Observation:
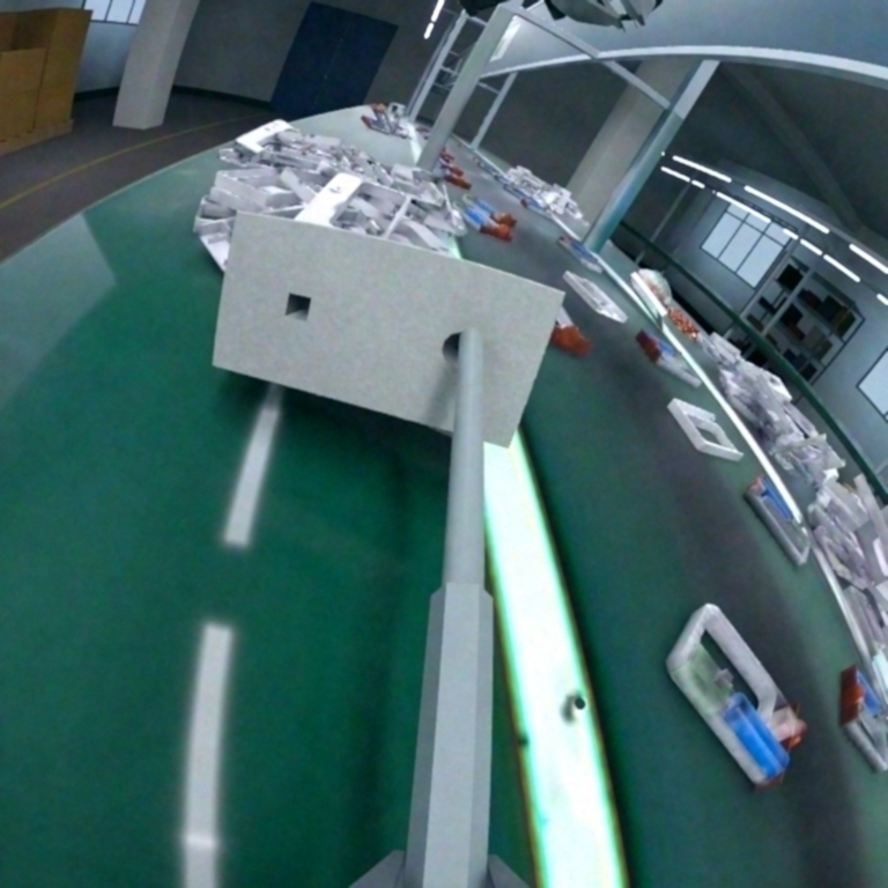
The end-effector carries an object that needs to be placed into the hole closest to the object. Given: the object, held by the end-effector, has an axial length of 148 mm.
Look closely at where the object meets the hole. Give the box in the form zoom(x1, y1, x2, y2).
zoom(430, 260, 550, 380)
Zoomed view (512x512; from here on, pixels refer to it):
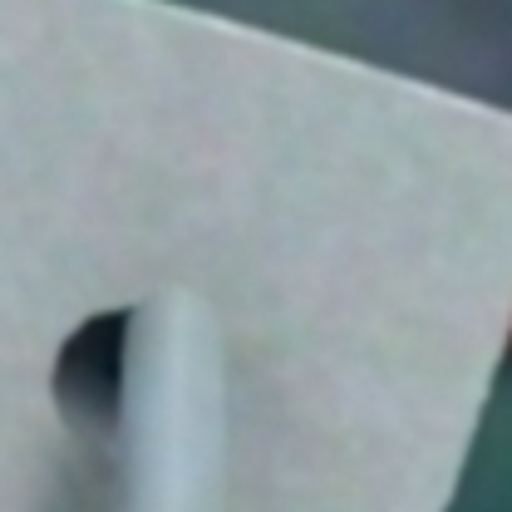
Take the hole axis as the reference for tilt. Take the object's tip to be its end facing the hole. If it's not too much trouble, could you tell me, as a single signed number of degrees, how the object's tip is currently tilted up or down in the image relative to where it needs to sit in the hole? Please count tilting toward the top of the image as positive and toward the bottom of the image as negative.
+17.1°
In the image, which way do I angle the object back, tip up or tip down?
Tip down
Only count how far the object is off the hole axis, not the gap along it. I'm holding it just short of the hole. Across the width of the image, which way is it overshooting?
To the right.
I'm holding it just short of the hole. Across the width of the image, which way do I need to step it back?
To the left.
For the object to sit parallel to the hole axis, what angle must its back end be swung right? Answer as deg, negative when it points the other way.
1.3
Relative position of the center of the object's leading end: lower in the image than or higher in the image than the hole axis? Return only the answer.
higher
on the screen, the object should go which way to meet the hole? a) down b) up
a
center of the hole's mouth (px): (128, 383)
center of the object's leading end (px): (174, 328)
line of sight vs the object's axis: 27.1°
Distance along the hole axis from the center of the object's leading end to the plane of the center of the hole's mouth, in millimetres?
Can't tell exactly when looking along the axis: roughly 4 to 20 mm. A look from the side would help.
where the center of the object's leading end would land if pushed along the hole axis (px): (173, 313)
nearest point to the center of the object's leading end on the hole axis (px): (127, 402)
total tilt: 17.2°
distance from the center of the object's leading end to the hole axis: 6.6 mm
